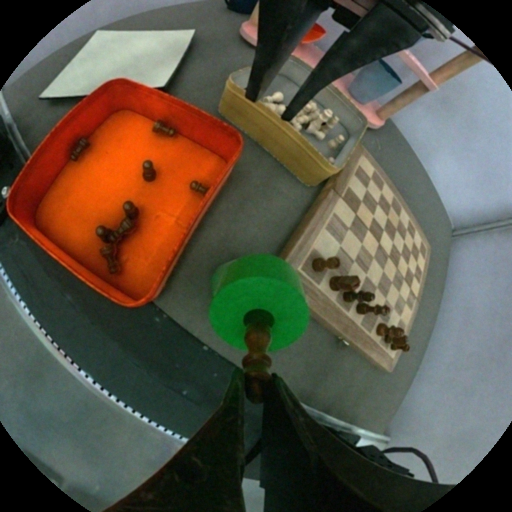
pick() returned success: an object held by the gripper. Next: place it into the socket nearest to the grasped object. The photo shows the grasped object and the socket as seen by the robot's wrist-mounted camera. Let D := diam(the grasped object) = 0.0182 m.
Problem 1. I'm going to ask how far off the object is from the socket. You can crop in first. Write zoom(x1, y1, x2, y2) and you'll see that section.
zoom(210, 290, 380, 460)
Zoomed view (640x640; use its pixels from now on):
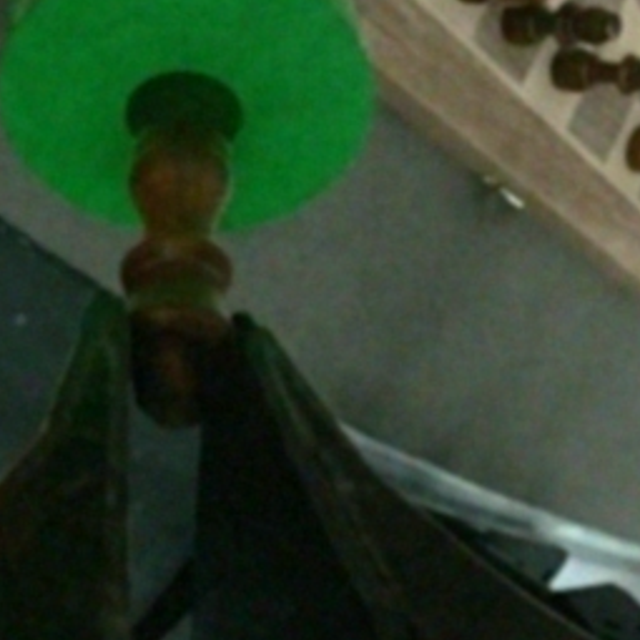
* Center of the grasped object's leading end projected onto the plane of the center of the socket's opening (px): (181, 138)
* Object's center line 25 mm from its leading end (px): (177, 254)
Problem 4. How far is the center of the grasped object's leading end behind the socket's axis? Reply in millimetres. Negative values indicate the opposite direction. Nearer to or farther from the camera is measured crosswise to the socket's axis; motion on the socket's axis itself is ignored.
+5.4
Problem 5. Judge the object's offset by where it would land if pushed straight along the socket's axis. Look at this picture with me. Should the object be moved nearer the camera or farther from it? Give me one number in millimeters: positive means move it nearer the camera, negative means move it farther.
+5.4 mm
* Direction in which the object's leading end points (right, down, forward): [0.03, -0.30, 0.95]
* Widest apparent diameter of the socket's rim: 119 px
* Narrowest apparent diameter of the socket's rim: 87 px
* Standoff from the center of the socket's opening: 5.1 mm
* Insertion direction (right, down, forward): [0.05, -0.40, 0.91]
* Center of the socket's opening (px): (183, 116)
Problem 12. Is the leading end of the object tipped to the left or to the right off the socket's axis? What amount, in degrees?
1° left
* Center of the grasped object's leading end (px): (180, 157)
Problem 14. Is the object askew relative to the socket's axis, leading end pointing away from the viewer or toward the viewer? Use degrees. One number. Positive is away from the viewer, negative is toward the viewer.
+6
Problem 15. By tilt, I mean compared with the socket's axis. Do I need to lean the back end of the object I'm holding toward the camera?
No.
